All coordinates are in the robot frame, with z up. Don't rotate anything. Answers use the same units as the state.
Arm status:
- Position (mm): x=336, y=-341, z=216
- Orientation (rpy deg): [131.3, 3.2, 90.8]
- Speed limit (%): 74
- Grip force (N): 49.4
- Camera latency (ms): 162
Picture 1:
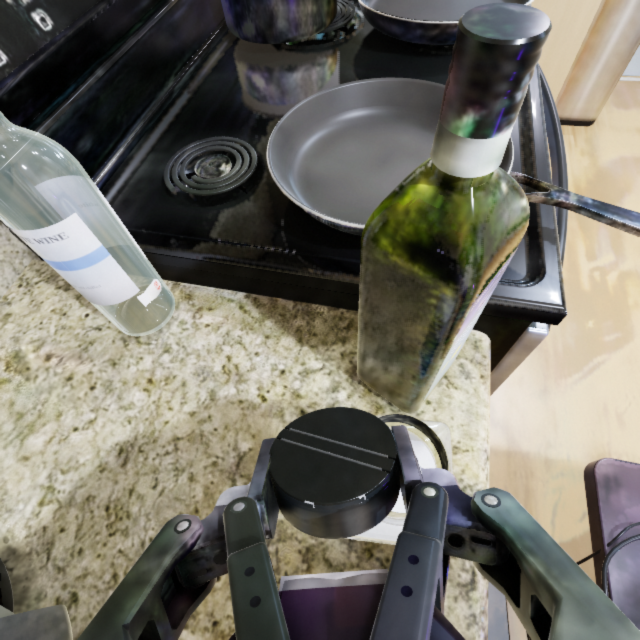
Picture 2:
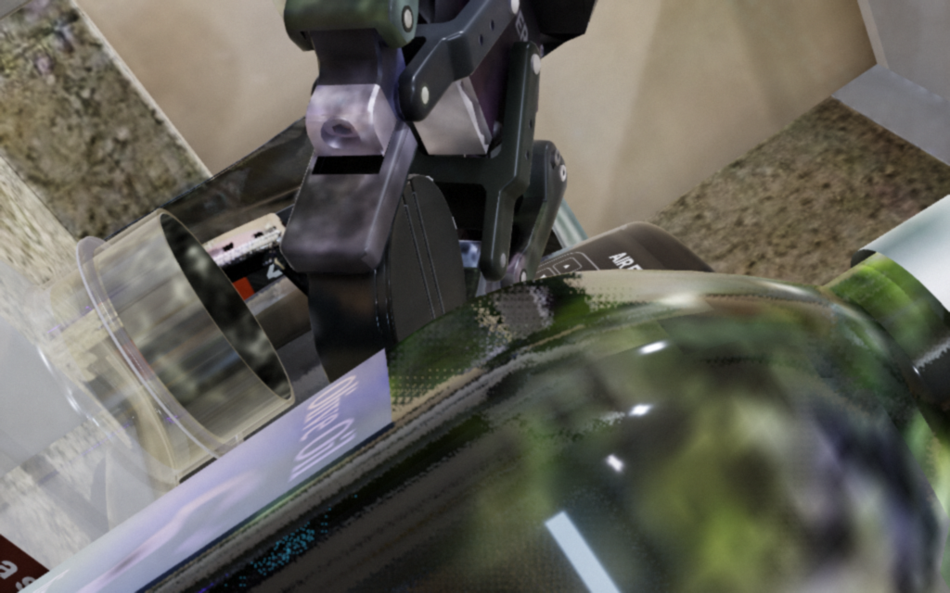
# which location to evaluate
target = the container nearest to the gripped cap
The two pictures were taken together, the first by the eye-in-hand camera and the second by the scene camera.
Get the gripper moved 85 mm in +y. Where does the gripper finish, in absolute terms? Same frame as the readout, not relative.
x=336, y=-256, z=216
